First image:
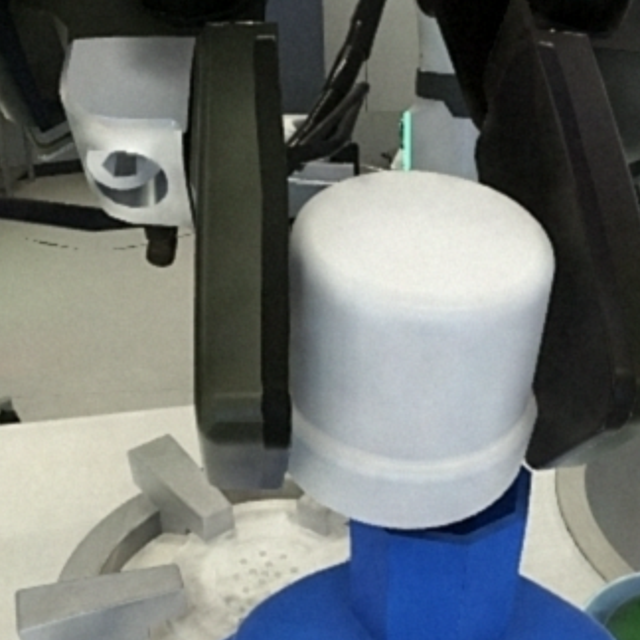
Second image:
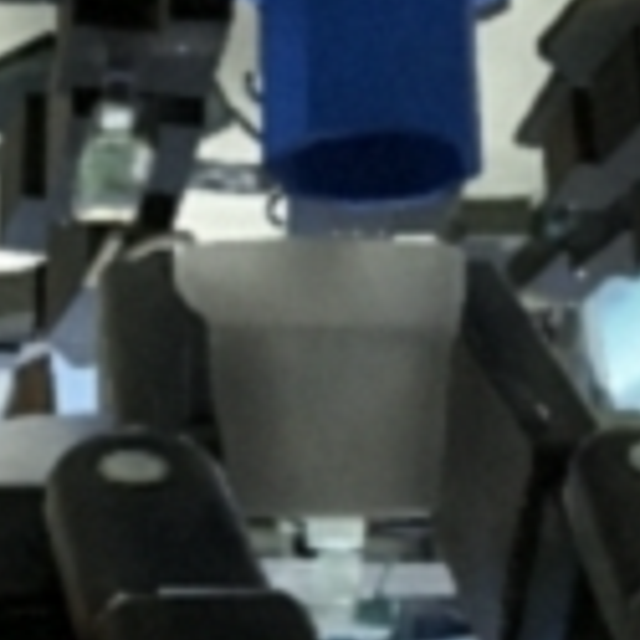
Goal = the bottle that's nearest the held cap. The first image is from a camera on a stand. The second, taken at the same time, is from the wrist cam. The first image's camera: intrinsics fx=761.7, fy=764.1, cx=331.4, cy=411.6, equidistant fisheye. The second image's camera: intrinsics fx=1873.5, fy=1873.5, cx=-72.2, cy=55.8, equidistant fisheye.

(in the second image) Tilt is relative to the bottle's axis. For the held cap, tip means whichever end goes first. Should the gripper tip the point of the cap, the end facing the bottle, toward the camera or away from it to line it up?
Away from it

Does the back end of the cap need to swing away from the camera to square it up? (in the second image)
No
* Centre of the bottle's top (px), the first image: (443, 481)
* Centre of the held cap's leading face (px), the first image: (399, 425)
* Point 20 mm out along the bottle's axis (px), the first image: (453, 310)
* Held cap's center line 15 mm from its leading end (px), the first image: (415, 306)
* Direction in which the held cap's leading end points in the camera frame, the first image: [-0.03, 0.70, 0.72]
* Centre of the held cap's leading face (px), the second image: (318, 251)
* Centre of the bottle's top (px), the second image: (373, 168)
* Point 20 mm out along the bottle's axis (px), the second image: (377, 385)
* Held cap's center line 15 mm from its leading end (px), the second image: (317, 423)
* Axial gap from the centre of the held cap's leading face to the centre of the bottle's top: 7.9 mm
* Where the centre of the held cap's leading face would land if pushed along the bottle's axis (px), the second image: (318, 167)
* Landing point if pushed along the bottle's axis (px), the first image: (397, 488)

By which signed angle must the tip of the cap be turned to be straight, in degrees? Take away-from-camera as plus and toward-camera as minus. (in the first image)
-13°

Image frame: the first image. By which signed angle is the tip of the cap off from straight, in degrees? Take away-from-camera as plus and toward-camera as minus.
+13°
